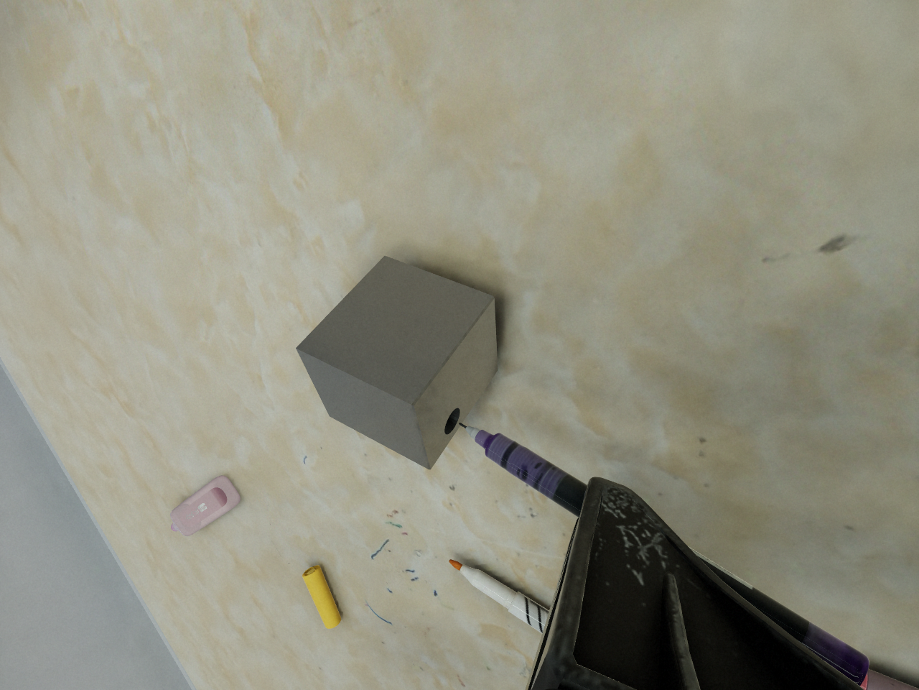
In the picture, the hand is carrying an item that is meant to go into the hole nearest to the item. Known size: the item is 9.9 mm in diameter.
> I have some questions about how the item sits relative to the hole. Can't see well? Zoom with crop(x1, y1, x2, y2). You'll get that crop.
crop(400, 330, 550, 480)
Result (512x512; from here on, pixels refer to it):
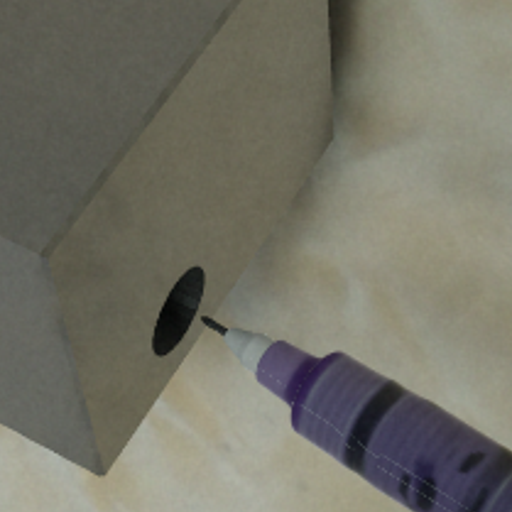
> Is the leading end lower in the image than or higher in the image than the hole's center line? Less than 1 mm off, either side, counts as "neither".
neither
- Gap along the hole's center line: 5.5 mm
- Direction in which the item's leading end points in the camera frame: [-0.77, -0.41, 0.49]
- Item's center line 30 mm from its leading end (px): (445, 471)
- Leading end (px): (201, 317)
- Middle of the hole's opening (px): (179, 311)
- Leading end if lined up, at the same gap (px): (223, 332)
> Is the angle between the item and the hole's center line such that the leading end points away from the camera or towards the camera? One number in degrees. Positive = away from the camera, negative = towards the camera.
6
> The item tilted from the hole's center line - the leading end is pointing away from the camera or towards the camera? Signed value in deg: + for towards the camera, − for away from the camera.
-6
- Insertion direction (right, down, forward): [-0.85, -0.36, 0.38]
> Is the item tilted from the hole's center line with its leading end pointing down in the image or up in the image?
Up
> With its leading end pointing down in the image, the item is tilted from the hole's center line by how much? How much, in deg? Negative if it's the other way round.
-6
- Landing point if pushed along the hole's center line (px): (156, 295)
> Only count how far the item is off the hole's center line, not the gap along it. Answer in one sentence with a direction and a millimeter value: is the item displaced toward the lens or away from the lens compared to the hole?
It is displaced 8.4 mm toward the lens.
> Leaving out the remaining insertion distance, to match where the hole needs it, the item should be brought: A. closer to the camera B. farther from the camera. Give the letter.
B
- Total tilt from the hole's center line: 9°
